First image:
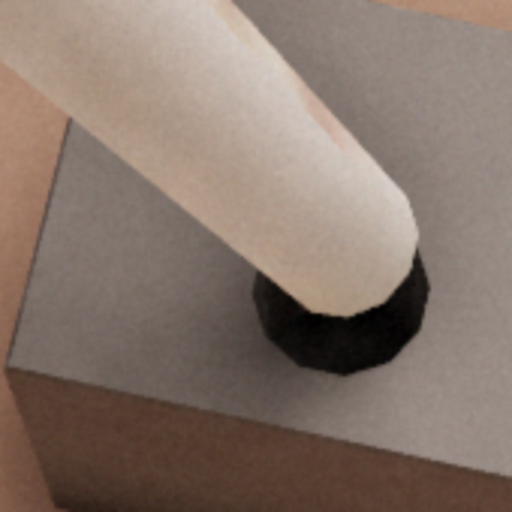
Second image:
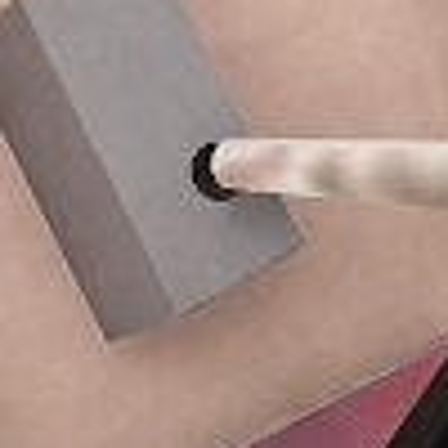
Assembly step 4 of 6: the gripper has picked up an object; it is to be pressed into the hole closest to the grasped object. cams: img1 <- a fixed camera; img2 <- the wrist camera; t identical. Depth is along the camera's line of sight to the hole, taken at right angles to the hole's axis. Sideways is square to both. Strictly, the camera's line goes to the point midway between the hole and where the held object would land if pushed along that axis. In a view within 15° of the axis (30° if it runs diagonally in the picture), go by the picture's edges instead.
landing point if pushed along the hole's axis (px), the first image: (345, 283)
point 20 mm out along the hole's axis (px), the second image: (270, 145)
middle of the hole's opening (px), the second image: (218, 172)
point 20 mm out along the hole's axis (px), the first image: (339, 168)
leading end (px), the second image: (232, 163)
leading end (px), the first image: (345, 243)
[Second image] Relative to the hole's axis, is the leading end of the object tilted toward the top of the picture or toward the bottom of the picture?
up
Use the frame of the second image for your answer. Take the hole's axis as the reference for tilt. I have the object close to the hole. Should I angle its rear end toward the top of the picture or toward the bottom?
Top
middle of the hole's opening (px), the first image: (341, 290)
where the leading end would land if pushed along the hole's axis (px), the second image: (215, 172)
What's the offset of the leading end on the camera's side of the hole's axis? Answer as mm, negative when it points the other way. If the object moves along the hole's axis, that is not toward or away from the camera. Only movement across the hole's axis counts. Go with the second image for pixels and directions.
0.5
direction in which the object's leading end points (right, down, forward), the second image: [-0.66, 0.04, 0.75]
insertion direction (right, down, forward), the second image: [-0.49, 0.30, 0.82]
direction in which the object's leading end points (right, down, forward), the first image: [0.30, 0.16, 0.94]
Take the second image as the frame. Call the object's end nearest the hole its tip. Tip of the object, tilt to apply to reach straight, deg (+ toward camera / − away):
-5°
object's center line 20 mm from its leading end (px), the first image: (217, 122)
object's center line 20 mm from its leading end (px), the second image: (309, 167)
